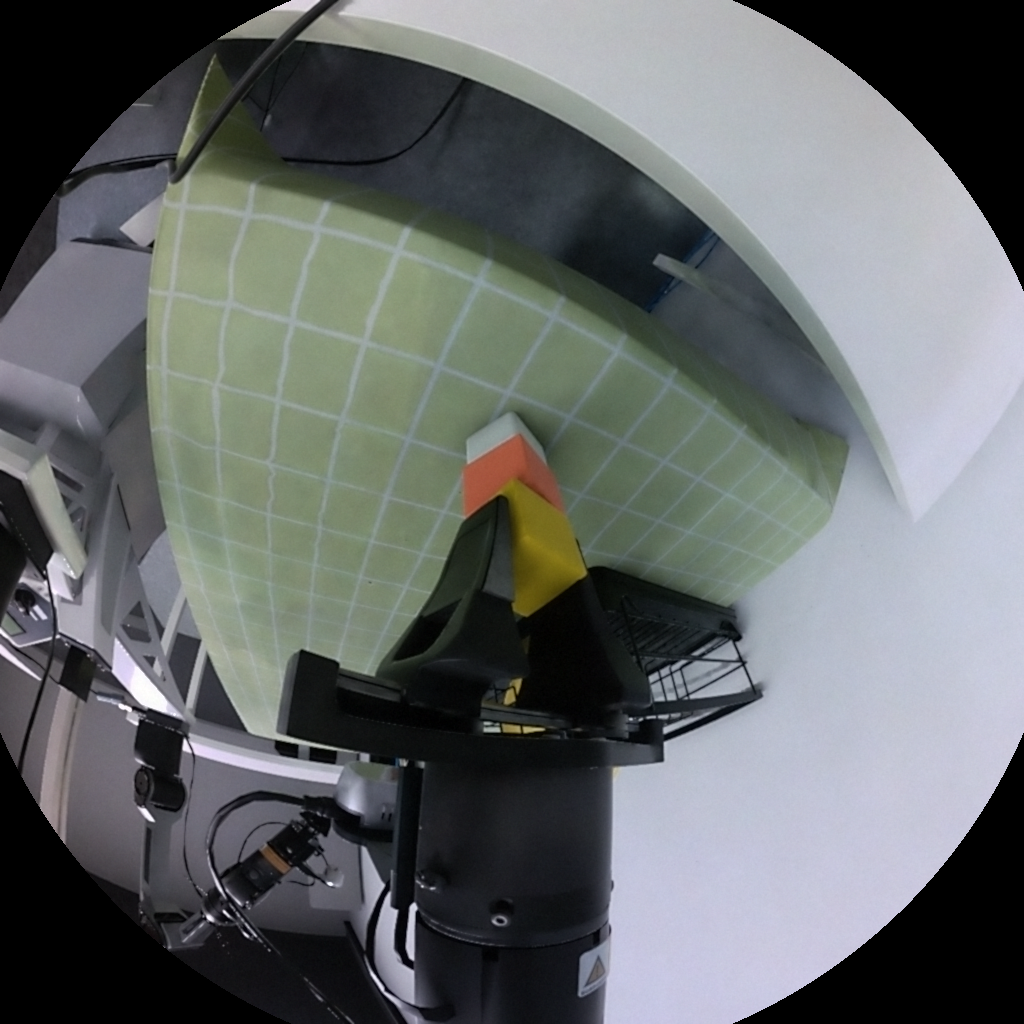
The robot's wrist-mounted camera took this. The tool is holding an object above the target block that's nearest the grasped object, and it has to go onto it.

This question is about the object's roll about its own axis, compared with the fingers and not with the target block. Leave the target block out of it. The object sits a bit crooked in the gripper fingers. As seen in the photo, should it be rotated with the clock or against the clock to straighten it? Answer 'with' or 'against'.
against
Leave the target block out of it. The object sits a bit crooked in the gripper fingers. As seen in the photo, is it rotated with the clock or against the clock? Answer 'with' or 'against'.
with
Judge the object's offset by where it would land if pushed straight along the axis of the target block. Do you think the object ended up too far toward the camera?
Yes
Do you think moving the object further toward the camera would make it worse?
Yes
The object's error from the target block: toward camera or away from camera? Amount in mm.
Toward camera, 3.8 mm.
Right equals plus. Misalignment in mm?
-1.6 mm
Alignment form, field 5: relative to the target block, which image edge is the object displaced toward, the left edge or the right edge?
Left edge
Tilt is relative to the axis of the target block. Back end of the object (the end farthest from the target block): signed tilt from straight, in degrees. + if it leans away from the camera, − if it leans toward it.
-6°
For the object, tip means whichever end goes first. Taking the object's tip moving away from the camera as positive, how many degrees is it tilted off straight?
6°
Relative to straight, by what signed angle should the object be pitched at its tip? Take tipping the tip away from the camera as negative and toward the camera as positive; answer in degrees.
+6°
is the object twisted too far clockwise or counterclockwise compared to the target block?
counterclockwise
